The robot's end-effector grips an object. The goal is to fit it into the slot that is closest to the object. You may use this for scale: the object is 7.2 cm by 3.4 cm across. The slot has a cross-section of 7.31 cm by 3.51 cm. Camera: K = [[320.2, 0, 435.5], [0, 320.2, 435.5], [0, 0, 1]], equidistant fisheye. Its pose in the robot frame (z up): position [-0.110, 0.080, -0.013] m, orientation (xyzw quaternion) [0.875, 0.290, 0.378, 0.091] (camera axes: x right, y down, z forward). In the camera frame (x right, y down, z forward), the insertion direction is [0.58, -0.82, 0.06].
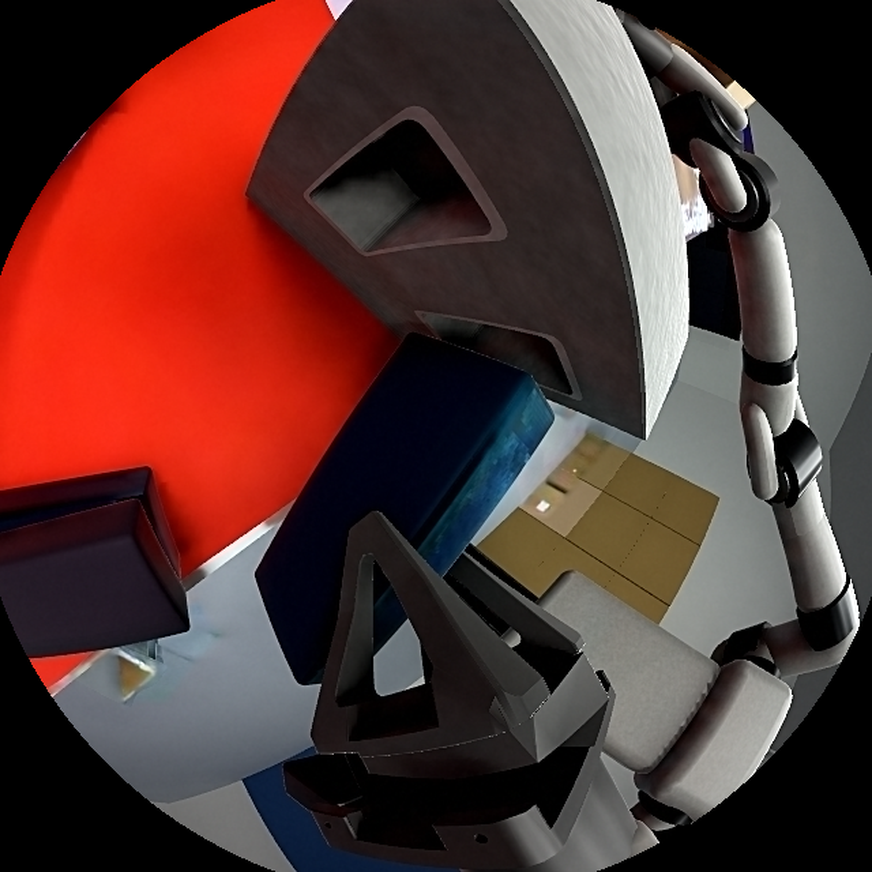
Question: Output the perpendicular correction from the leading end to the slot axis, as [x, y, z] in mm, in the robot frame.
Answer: [-0.3, 0.0, 0.0]
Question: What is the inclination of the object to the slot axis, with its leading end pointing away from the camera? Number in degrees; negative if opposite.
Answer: -4
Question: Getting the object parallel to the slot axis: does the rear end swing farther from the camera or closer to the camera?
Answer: closer
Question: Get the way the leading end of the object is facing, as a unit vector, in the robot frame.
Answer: [-0.05, 1.00, 0.04]
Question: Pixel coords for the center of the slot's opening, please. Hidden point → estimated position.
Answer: (491, 349)
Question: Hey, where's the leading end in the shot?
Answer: (479, 366)
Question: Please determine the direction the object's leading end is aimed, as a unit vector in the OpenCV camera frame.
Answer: [0.57, -0.82, -0.01]
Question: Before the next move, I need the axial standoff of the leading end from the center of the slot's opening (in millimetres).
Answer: 9.5 mm
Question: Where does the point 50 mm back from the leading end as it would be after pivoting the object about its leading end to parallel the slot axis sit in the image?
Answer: (410, 464)
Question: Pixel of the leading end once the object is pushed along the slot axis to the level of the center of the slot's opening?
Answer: (491, 349)
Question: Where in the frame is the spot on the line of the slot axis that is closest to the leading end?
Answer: (479, 366)
